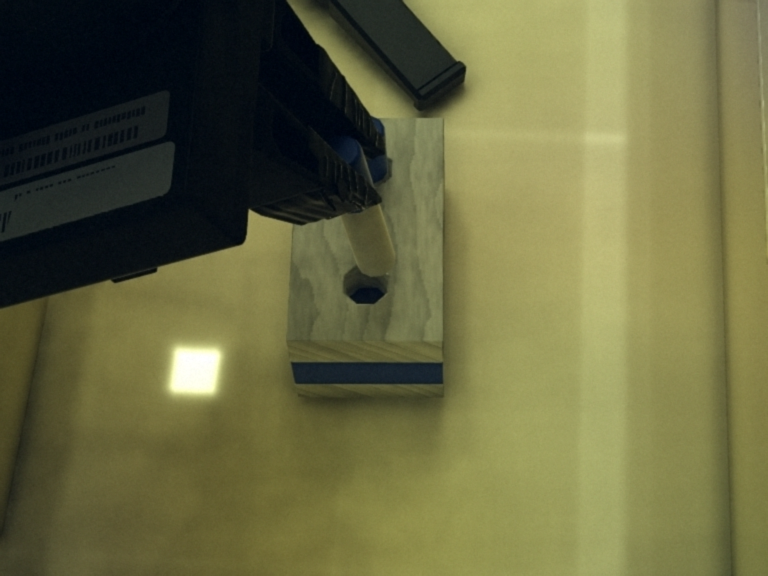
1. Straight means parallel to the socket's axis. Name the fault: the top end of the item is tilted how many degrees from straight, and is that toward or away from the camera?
2 degrees away from the camera
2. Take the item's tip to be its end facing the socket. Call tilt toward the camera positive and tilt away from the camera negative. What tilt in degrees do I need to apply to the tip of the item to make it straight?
-2°
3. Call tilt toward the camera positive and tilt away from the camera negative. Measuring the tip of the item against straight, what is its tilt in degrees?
+2°
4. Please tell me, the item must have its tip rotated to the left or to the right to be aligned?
To the left.
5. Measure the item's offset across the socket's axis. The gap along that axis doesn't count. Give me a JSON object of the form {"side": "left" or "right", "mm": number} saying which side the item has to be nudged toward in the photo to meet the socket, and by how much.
{"side": "left", "mm": 2.9}
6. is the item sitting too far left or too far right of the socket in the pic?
too far right
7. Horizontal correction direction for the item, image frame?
left
